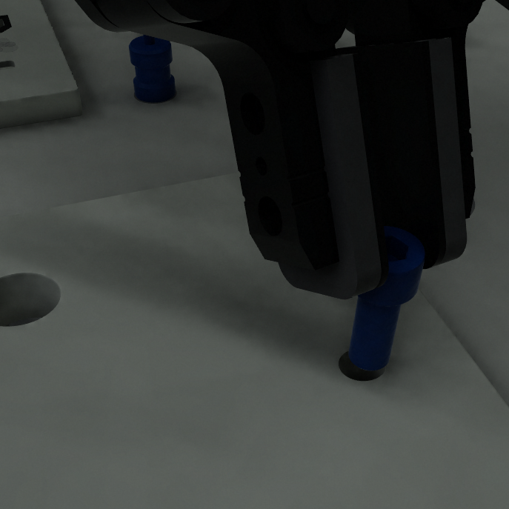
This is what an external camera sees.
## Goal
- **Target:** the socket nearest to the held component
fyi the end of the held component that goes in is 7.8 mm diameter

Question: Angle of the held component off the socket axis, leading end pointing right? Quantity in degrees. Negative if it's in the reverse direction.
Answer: -5.0

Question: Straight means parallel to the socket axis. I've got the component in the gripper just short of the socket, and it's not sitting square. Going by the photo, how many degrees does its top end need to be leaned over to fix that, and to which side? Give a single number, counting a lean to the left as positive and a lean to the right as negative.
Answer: 5.0°

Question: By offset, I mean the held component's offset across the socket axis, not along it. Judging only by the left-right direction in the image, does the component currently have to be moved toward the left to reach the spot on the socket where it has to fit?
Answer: Yes

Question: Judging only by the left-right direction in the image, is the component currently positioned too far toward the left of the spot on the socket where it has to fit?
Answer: No

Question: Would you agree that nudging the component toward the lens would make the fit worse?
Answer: Yes

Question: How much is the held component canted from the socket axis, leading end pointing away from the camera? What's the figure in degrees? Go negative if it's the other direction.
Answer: 3.5

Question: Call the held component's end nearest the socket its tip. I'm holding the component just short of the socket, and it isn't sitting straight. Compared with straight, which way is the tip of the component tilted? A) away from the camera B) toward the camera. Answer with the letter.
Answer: A

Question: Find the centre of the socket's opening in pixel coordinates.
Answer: (362, 363)

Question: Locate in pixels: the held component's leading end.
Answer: (368, 356)

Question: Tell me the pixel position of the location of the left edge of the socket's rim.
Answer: (339, 362)

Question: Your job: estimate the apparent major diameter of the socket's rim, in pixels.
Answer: 46 px

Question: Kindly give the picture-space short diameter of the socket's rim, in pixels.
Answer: 31 px

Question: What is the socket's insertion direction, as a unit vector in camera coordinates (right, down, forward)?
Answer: [-0.03, 0.76, 0.65]

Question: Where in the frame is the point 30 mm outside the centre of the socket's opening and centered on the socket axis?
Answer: (369, 234)

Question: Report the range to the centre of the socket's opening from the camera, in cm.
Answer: 17.7 cm

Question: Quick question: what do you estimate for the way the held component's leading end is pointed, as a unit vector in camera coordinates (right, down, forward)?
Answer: [-0.12, 0.71, 0.69]

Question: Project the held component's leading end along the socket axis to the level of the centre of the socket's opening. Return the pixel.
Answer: (368, 367)

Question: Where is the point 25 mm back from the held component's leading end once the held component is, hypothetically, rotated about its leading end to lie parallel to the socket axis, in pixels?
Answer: (375, 249)
